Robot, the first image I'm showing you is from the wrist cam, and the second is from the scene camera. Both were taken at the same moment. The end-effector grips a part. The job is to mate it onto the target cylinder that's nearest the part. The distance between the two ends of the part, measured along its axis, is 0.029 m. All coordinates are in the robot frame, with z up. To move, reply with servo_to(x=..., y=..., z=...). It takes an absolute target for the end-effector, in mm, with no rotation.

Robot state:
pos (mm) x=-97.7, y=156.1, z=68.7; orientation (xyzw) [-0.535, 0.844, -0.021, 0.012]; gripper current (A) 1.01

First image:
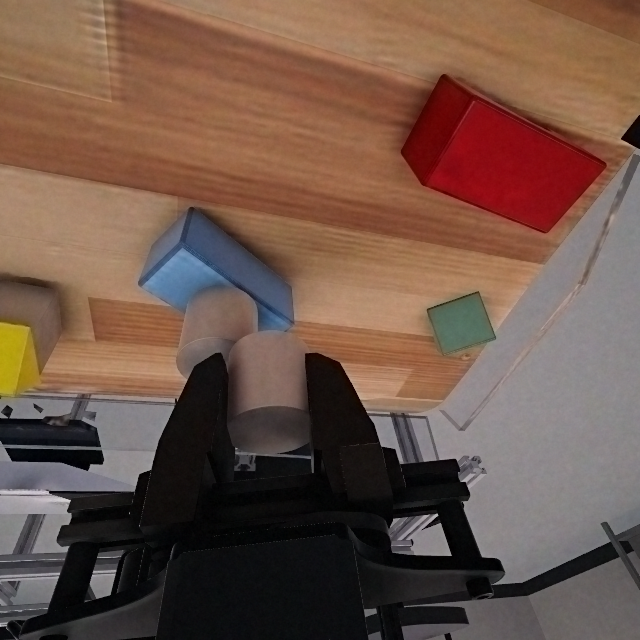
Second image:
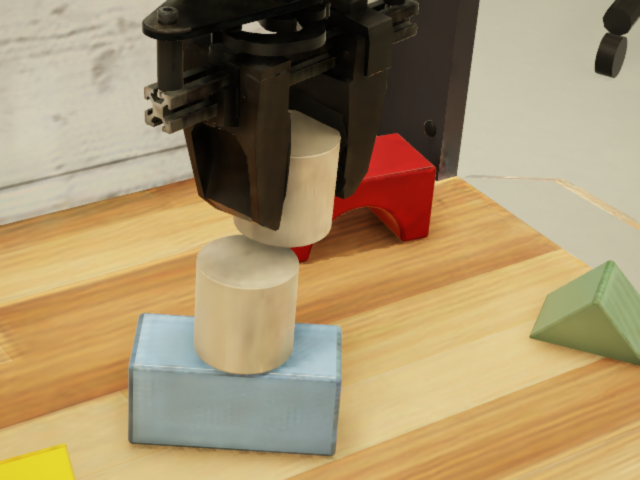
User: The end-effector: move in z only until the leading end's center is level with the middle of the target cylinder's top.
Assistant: servo_to(x=-97.7, y=156.1, z=66.3)
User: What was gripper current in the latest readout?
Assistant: 1.01 A
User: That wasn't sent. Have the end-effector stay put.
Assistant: servo_to(x=-97.7, y=156.1, z=68.7)
